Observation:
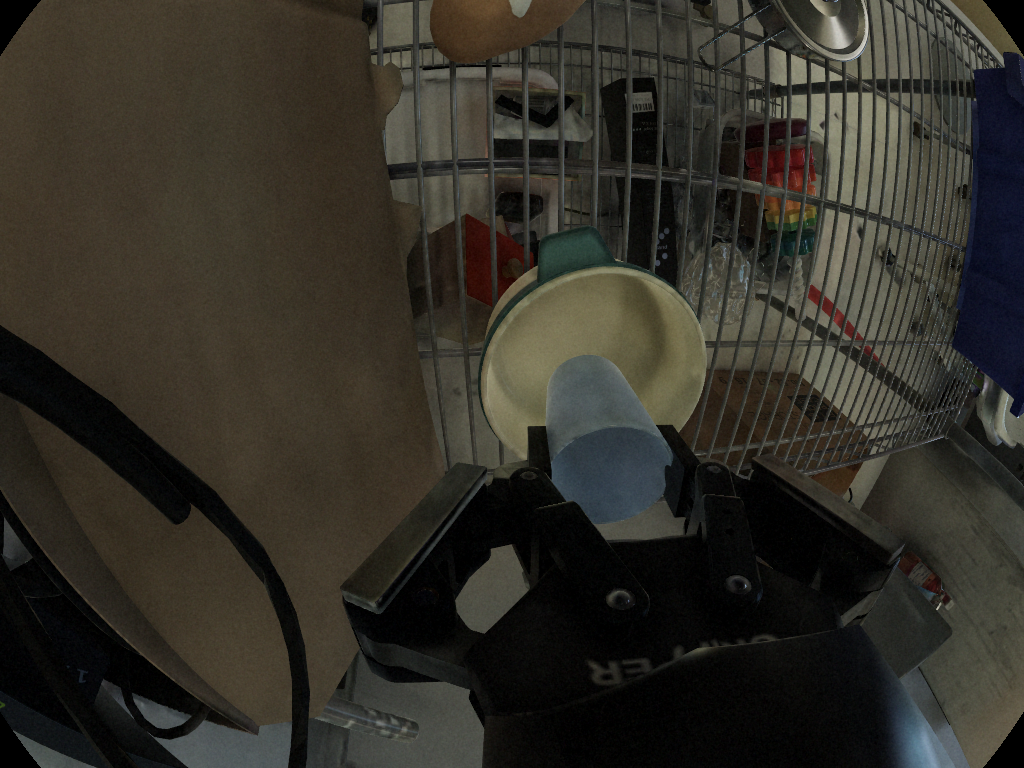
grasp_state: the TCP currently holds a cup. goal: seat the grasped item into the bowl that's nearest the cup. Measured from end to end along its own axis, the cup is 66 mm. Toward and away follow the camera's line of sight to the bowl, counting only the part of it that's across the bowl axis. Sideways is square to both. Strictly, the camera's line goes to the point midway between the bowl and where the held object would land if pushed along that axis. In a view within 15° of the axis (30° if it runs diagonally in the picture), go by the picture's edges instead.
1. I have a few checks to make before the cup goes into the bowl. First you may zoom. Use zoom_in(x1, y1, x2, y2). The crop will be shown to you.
zoom_in(350, 140, 800, 590)
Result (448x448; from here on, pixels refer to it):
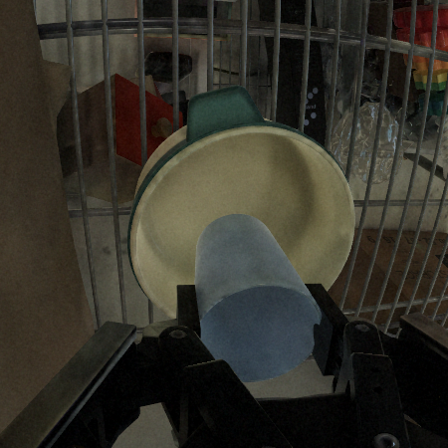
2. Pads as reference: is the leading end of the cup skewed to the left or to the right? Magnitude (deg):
Left, 1°
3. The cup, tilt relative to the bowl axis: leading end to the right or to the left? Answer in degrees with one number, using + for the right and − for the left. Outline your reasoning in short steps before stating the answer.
Leading end at (234, 247)
50 mm back along its center line: (251, 310)
If it were straight, that would be at (263, 309)
The difference has a component of 10.8 px to the left
At about 2.51 px/mm, that's 10.8 / 2.51 = 4.3 mm
Its back end leans asin(4.3 / 50) = 5° that way, so its leading end points to the right
Answer: 5
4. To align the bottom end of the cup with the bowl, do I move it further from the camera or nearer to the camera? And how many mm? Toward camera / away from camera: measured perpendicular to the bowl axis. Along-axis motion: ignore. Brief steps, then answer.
Leading end at (234, 247), bowl at (250, 245)
Gap along the axis ≈ 8.8 mm
Pushed straight in, it lands at (230, 239)
Its miss has a component of 15.1 px nearer to the camera
Scale that way ≈ 1.62 px/mm
Offset = 15.1 / 1.62 = 9.3 mm
Answer: Further, 9.3 mm
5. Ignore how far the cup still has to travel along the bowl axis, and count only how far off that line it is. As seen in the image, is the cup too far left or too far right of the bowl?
Too far left
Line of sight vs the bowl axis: 34°
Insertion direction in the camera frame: [-0.09, -0.48, 0.87]
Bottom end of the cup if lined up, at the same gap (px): (255, 254)
